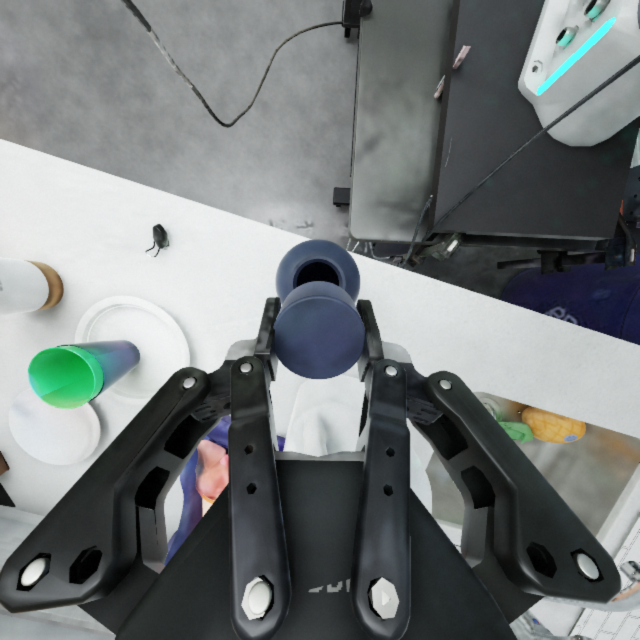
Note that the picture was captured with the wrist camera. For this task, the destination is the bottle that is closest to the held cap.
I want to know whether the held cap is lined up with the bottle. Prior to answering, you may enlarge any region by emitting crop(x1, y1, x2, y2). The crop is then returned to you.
crop(210, 170, 420, 380)
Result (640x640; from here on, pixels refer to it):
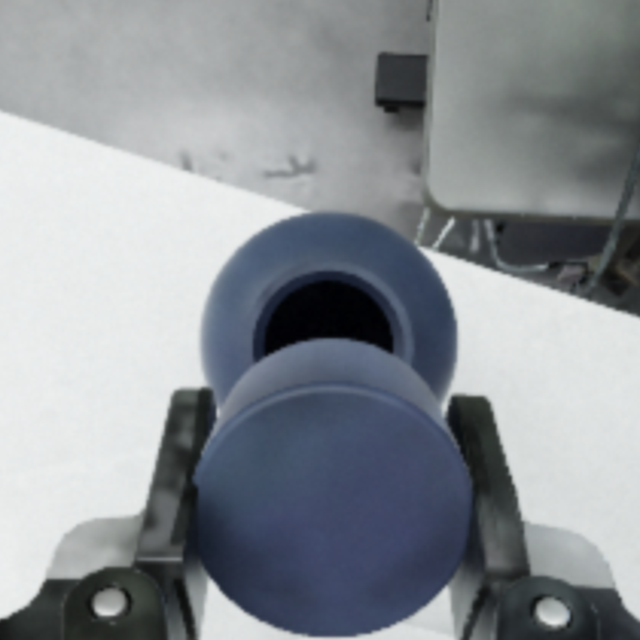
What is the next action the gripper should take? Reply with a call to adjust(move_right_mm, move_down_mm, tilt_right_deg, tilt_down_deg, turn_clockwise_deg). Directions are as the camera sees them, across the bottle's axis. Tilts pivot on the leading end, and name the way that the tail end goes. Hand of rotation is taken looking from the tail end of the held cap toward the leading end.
adjust(-0.6, -18.2, 0, -13, 0)
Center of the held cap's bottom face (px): [331, 451]
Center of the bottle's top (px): [328, 348]
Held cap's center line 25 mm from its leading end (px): [331, 513]
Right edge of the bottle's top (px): [414, 348]
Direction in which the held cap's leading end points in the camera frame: [-0.01, -0.38, 0.92]
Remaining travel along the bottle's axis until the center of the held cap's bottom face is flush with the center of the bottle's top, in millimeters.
Hard to tell when looking along the axis: probably 18 to 34 mm. A side view would settle it.
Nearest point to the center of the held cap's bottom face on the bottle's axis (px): [328, 350]
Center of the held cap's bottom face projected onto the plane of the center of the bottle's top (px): [331, 433]
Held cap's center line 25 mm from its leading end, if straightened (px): [331, 477]
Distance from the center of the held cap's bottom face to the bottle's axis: 18.2 mm
